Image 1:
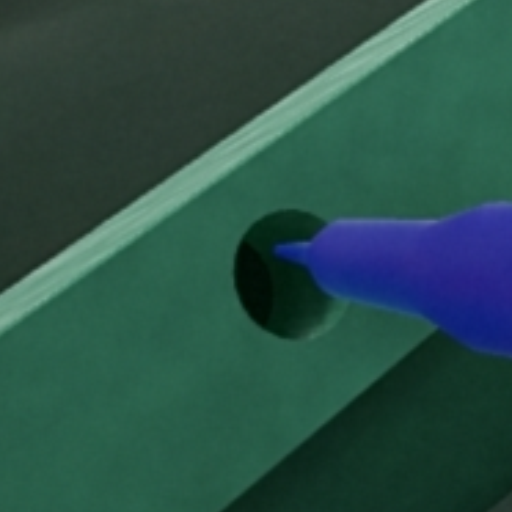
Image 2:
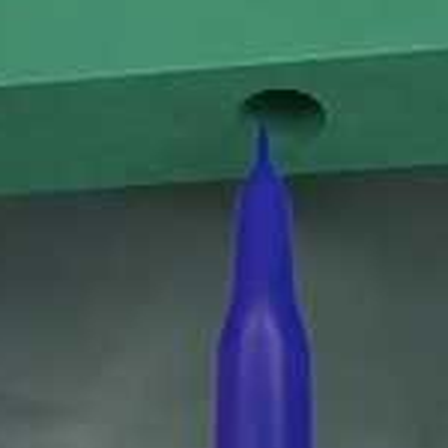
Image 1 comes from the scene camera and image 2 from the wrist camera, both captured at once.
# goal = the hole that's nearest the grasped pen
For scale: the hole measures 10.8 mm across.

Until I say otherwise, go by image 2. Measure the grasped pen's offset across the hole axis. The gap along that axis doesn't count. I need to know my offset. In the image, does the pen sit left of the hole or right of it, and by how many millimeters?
Left of it, 2.1 mm

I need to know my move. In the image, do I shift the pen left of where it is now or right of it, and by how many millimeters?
Right of it, 2.1 mm

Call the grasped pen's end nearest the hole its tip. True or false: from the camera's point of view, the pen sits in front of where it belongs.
True

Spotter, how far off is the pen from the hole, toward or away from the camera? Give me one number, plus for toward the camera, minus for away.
+2.7 mm

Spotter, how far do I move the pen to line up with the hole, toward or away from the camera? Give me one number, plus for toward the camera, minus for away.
-2.7 mm

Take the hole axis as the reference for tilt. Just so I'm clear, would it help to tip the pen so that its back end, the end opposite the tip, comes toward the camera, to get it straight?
Yes

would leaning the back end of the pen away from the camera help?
no

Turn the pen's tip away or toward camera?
away
